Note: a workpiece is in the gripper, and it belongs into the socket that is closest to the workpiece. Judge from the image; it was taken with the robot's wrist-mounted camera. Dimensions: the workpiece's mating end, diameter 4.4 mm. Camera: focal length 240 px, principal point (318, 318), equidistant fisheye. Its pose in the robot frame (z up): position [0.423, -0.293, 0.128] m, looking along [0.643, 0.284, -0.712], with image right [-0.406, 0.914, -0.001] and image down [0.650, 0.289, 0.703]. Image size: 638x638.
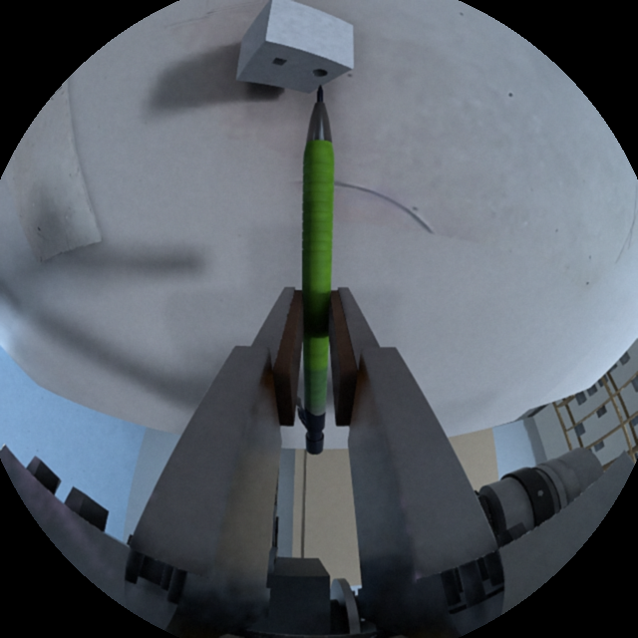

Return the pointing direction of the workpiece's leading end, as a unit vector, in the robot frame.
[-0.87, -0.36, -0.35]
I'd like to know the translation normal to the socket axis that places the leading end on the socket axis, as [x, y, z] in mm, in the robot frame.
[-1.0, -0.9, 3.8]
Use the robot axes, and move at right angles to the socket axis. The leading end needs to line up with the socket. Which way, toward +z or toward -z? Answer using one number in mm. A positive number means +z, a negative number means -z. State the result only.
3.8
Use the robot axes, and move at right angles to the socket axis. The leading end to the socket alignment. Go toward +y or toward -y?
-y
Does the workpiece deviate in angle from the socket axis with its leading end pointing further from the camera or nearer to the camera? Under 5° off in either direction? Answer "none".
none
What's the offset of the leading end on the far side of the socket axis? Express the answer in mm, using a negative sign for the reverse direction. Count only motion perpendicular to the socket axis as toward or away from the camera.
4.0
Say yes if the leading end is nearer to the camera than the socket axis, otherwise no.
No
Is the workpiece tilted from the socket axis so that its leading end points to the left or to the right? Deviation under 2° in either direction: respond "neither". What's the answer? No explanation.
neither
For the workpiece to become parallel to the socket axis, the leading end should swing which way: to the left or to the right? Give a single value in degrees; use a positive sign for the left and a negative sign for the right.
0
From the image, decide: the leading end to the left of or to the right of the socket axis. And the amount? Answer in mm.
0.4 mm right
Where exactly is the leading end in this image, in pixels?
(320, 84)
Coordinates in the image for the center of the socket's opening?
(319, 72)
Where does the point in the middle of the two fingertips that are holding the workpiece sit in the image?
(316, 309)
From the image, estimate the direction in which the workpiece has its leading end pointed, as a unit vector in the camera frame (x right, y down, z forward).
[0.02, -0.91, -0.41]
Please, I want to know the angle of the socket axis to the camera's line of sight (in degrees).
57
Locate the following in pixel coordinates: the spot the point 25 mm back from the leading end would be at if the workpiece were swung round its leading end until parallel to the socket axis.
(318, 149)
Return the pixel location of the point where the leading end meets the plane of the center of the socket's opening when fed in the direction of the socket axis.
(320, 78)
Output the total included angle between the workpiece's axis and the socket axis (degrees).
1
